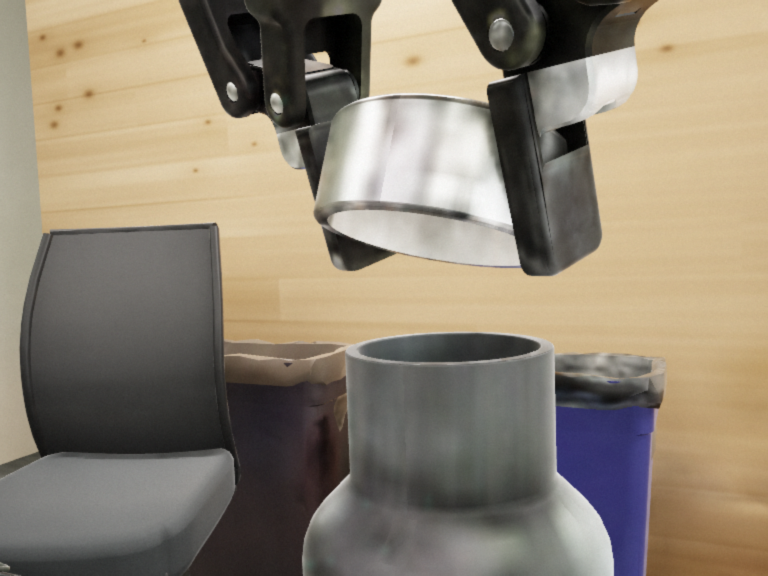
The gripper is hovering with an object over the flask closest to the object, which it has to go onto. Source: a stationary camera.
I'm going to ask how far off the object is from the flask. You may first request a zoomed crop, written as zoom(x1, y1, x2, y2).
zoom(240, 110, 680, 550)
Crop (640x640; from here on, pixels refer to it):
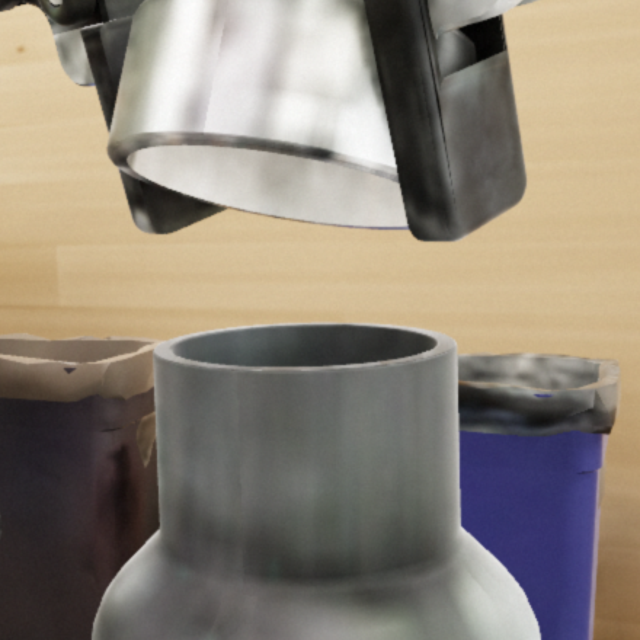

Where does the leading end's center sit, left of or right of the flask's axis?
left

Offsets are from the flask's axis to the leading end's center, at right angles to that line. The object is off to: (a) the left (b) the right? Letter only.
a

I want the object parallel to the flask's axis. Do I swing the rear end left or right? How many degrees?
left, 12 degrees

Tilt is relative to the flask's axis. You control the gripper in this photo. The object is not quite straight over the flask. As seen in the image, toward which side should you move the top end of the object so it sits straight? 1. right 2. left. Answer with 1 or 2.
2

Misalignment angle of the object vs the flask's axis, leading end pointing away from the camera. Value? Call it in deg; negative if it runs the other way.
-11

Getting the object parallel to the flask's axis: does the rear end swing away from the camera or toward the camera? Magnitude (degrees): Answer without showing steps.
toward, 11 degrees

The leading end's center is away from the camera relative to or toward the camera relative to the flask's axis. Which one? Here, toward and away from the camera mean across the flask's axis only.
toward

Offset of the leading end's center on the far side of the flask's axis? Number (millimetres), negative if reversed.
-3

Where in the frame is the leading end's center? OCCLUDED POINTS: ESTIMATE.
(282, 190)

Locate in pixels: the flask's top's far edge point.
(300, 322)

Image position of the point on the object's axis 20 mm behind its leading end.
(304, 68)

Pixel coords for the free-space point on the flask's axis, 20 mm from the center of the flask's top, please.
(298, 218)

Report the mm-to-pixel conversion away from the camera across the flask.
1.0

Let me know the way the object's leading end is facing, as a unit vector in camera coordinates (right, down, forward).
[-0.18, 0.98, -0.11]

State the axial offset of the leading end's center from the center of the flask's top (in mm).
24 mm

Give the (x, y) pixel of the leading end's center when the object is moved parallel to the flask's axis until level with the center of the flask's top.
(287, 345)

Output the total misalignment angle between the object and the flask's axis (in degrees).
16 degrees
